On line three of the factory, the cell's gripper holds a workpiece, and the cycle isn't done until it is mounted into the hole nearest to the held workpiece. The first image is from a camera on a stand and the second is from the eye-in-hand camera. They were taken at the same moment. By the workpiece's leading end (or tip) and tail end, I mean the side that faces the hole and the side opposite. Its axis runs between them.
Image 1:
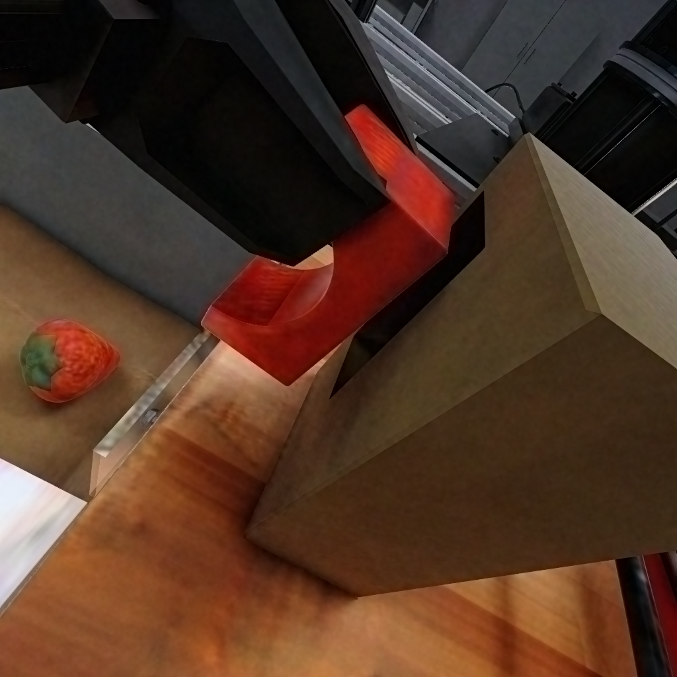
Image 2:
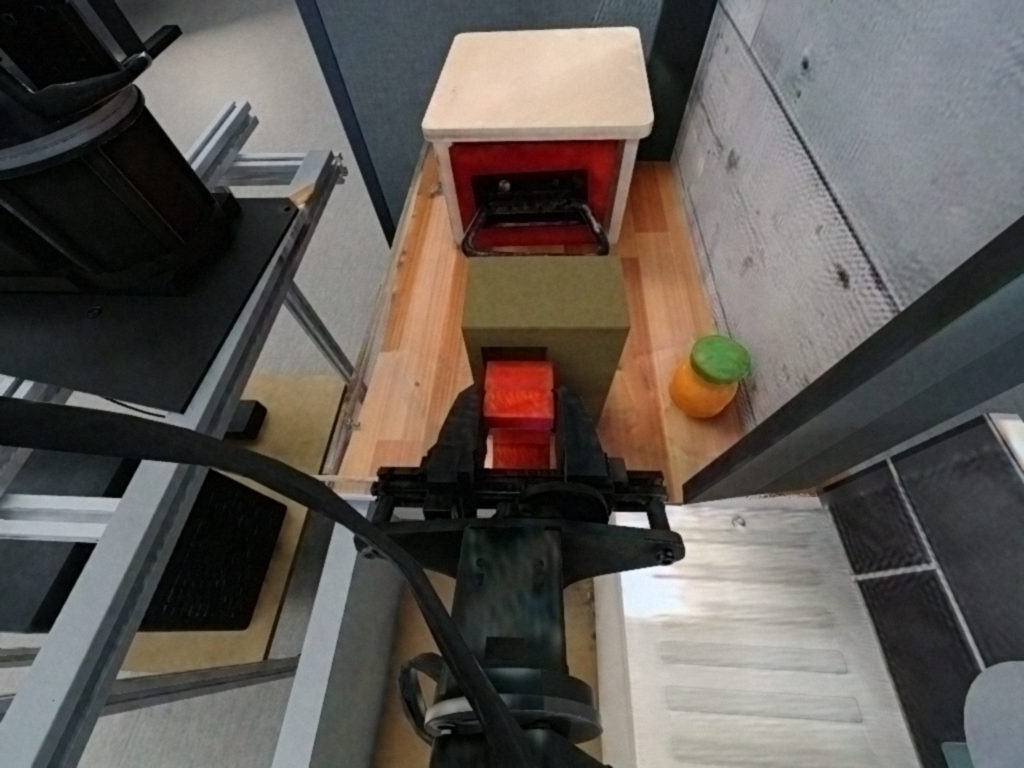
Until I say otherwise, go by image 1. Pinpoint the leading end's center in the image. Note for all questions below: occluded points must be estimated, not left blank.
[364, 302]
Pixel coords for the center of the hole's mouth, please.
[397, 306]
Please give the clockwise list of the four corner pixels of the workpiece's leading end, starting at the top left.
[318, 327], [457, 196], [450, 253], [287, 388]
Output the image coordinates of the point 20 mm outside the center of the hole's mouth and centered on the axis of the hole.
[334, 264]
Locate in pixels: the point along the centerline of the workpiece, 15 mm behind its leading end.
[319, 265]
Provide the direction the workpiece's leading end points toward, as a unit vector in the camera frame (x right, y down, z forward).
[0.77, 0.60, 0.23]
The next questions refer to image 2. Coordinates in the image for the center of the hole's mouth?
[516, 383]
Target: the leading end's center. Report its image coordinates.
[521, 400]
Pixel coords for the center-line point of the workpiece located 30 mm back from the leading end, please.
[519, 454]
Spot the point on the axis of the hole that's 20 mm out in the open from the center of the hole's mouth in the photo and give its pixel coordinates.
[515, 419]
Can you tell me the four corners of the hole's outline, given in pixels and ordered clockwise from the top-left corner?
[480, 346], [548, 346], [544, 411], [491, 410]
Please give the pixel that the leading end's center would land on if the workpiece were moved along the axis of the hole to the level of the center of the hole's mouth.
[521, 386]
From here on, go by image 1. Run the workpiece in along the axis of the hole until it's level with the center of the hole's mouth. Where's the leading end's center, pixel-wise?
[389, 319]
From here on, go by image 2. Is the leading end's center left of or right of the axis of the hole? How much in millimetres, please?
right, 3 mm
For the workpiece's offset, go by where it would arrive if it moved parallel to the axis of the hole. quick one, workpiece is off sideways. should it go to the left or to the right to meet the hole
to the left
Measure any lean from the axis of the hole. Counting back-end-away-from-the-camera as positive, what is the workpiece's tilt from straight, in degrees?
-7 degrees
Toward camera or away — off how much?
3 mm away from the camera.
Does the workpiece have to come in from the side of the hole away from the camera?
Yes
